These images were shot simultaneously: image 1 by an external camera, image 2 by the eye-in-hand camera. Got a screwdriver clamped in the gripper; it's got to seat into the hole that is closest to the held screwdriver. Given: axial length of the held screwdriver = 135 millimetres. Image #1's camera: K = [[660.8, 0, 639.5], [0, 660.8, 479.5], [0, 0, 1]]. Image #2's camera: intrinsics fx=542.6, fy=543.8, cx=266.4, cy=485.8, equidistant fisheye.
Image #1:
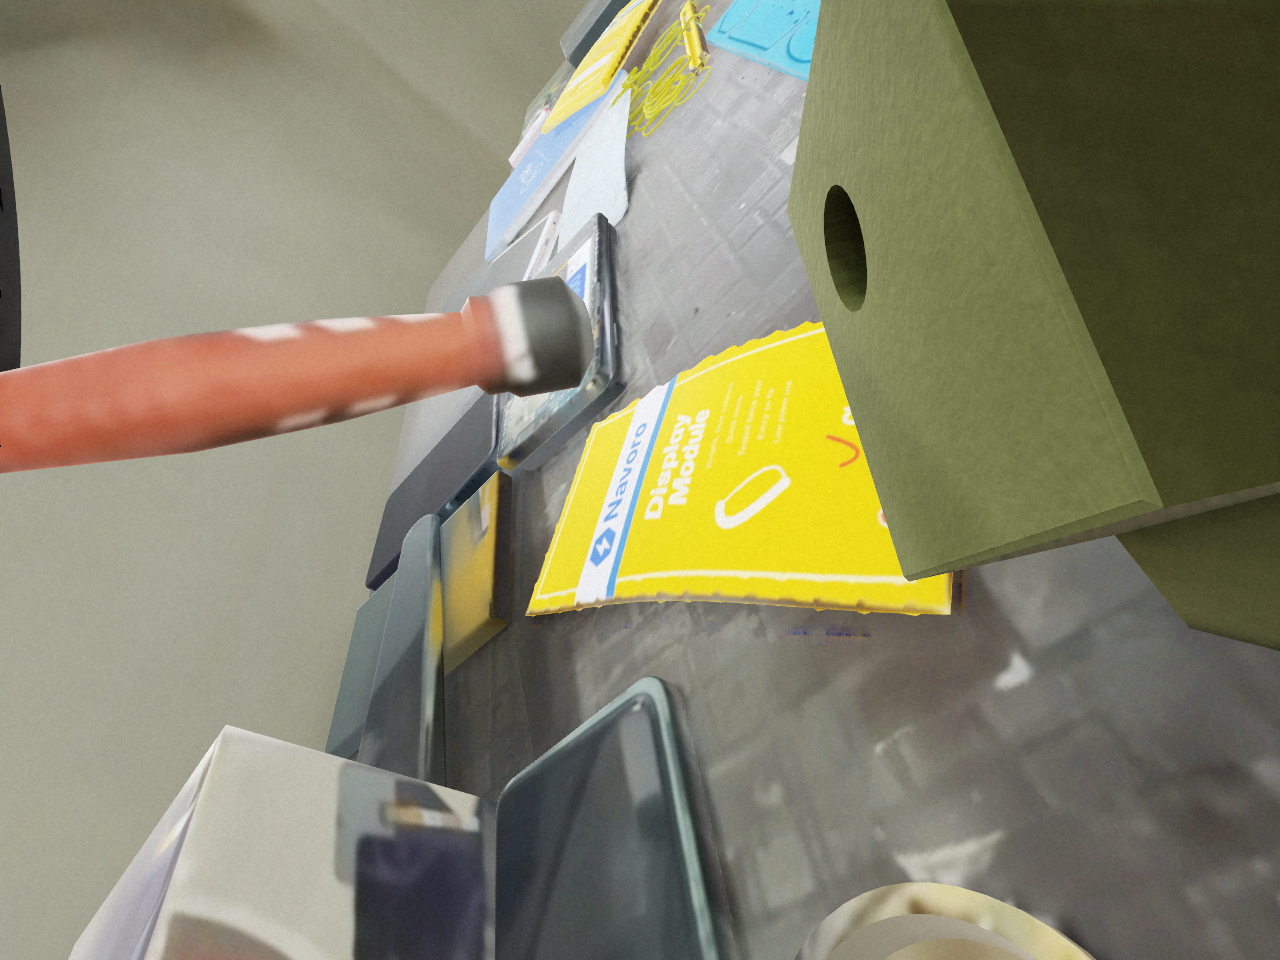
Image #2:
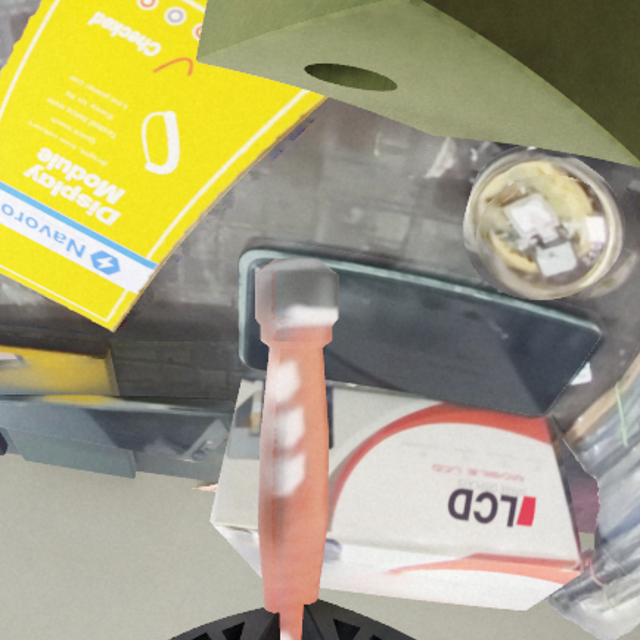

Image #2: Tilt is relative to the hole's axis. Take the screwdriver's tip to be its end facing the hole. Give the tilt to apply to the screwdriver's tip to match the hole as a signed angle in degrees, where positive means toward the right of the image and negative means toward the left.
+10°

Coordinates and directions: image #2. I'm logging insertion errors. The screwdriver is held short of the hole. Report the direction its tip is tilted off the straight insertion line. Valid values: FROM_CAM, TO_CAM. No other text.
FROM_CAM

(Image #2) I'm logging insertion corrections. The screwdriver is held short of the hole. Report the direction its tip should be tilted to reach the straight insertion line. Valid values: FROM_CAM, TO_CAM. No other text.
TO_CAM

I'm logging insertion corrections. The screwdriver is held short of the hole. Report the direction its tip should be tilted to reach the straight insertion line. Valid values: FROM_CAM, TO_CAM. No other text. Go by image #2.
TO_CAM

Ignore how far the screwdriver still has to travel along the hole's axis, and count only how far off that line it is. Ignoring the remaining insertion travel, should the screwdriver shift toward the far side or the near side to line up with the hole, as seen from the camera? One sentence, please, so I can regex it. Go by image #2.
It should shift toward the near side.

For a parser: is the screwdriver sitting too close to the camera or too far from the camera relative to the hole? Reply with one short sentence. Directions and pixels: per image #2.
It is too far from the camera.

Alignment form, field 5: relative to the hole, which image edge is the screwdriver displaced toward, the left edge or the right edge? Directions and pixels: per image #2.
Left edge

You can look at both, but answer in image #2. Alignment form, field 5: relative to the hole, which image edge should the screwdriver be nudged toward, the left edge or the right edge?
Right edge

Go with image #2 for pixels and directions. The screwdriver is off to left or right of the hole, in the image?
Left
